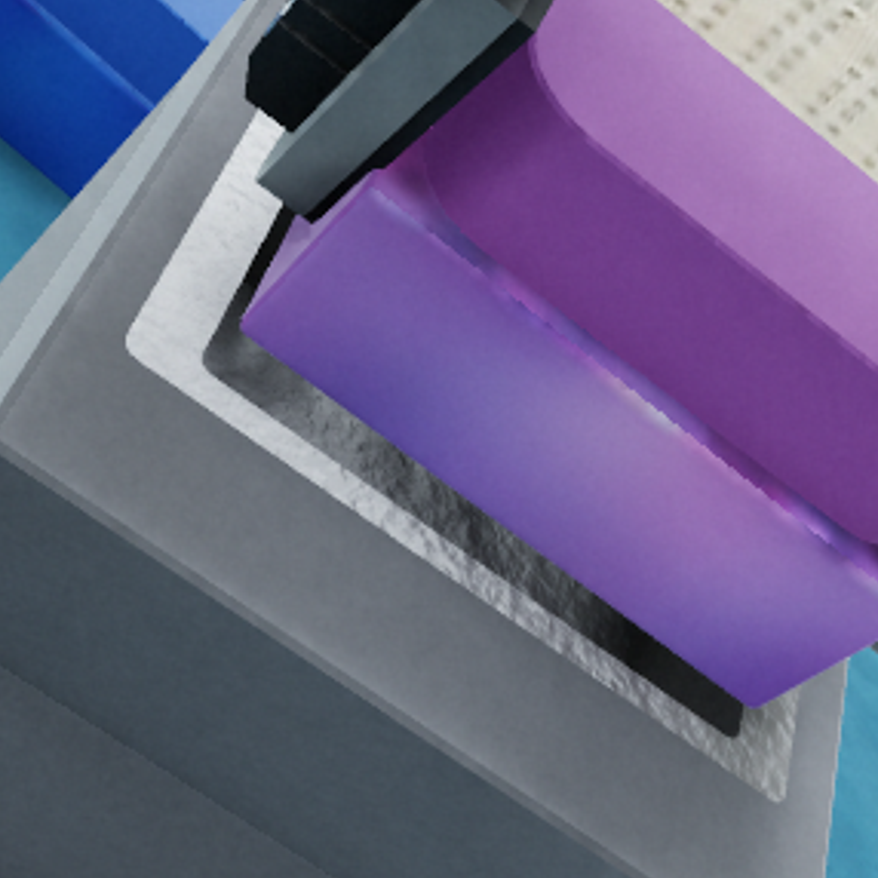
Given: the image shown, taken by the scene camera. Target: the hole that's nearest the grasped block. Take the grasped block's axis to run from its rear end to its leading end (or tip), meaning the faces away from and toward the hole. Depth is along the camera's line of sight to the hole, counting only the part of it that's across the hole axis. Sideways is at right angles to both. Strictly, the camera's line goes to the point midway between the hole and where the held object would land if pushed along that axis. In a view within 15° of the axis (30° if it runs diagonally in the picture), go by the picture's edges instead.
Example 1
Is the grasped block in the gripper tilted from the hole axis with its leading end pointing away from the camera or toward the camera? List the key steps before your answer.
Leading end at x=534, y=424
30 mm back along its center line: x=757, y=251
If it were straight, that would be at x=753, y=267
The difference has a component of 14.0 px away from the camera
At about 6.29 px/mm, that's 14.0 / 6.29 = 2.2 mm
Its rear end leans asin(2.2 / 30) = 4° that way, so its leading end points toward the camera
Answer: Toward

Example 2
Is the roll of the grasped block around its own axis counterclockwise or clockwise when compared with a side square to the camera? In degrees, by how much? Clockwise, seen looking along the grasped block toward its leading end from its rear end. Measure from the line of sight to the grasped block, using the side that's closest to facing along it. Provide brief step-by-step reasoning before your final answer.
Across its leading end, its midline runs from x=284, y=231 to x=765, y=601
Square to the camera, that would run from x=341, y=178 to x=735, y=680
So it's rolled about 23° counterclockwise
Answer: Counterclockwise, 23°

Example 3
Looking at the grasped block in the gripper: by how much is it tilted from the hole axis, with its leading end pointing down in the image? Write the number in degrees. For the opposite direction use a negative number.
2

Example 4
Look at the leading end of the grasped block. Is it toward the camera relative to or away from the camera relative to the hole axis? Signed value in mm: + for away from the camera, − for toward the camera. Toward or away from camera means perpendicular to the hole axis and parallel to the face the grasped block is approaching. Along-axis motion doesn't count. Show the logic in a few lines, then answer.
Leading end at x=534, y=424, hole at x=519, y=438
Gap along the axis ≈ 2.4 mm
Pushed straight in, it lands at x=519, y=434
Its miss has a component of 2.0 px away from the camera
Scale that way ≈ 6.78 px/mm
Offset = 2.0 / 6.78 = 0.3 mm
Answer: 0.3
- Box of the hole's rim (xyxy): [196, 145, 777, 746]
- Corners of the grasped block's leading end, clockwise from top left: x=330, y=145, x=777, y=497, x=751, y=720, x=231, y=331
